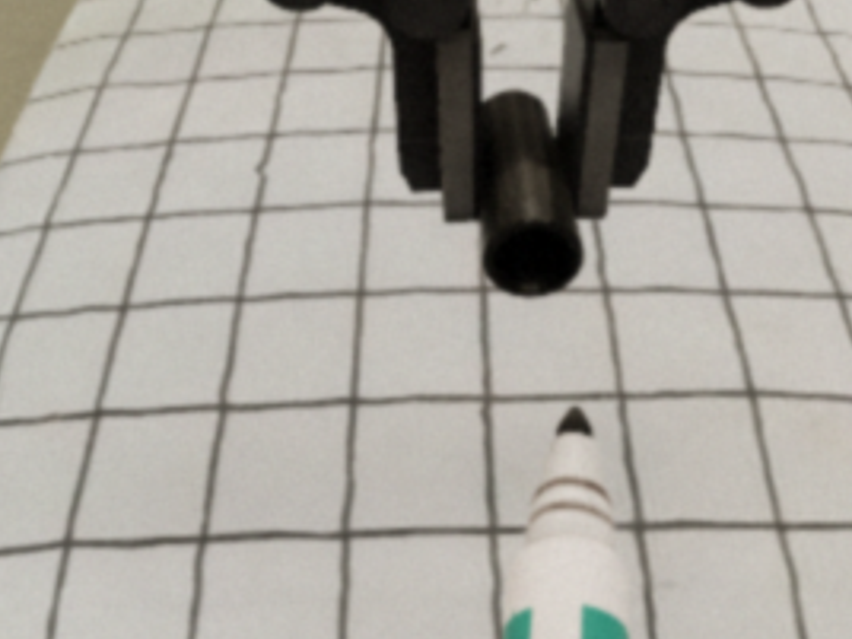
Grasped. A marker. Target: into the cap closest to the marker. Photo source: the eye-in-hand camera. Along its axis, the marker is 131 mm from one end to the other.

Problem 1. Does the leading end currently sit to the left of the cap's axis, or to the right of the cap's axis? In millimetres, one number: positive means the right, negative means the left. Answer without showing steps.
+3
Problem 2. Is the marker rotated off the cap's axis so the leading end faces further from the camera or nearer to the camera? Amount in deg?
Further, 1.5°
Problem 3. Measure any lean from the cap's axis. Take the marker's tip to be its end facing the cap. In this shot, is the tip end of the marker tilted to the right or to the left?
It's tilted to the right.
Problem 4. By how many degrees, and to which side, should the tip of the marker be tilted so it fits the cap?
8.3° to the left
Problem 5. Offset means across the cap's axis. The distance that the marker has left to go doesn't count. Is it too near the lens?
No
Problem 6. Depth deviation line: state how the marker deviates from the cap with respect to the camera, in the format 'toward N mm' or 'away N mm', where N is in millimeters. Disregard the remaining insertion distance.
away 8 mm
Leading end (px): [575, 408]
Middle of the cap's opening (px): [533, 261]
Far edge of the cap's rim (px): [539, 291]
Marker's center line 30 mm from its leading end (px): [568, 570]
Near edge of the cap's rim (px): [528, 229]
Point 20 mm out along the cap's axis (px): [546, 345]
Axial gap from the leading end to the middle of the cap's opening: 26 mm
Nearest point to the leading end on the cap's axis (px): [551, 373]
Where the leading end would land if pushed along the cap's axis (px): [556, 296]
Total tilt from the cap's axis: 8.5°
